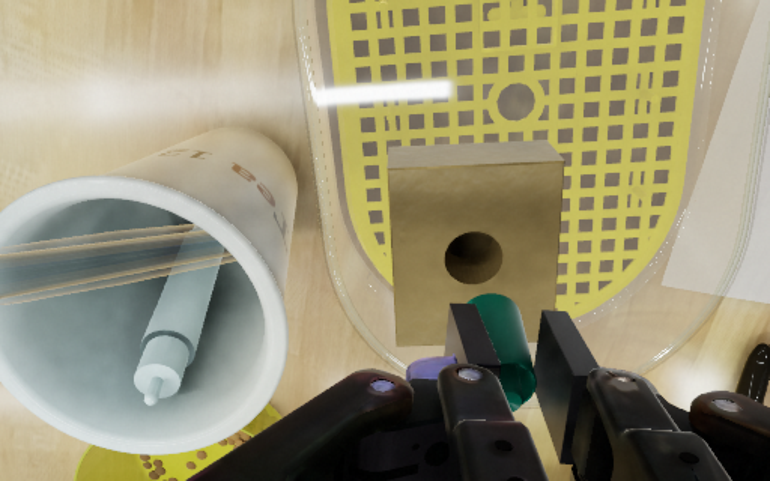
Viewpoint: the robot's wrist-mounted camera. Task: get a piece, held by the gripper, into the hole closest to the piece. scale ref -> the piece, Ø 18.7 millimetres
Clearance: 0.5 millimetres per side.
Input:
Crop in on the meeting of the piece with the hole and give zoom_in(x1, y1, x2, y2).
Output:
zoom_in(310, 150, 610, 450)
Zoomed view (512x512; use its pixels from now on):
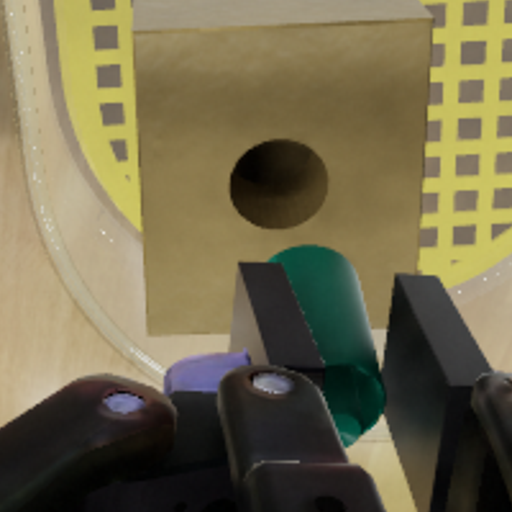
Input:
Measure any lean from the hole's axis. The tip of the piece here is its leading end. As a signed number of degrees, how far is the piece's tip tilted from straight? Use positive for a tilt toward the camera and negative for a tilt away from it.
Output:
+4°
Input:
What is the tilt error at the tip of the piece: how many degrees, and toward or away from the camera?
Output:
4° toward the camera
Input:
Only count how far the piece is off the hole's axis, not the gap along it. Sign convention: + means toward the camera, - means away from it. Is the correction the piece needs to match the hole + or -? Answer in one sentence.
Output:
The correction is +.
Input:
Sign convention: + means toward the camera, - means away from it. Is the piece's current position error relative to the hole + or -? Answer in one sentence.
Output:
The error is -.
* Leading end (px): (305, 290)
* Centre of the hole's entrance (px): (278, 185)
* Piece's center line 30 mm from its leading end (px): (331, 403)
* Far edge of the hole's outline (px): (289, 228)
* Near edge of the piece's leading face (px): (294, 246)
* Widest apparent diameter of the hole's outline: 100 px
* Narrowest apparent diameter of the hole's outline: 89 px
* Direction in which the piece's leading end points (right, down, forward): [0.02, -0.46, 0.89]
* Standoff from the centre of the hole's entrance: 28 mm
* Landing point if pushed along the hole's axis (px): (287, 217)
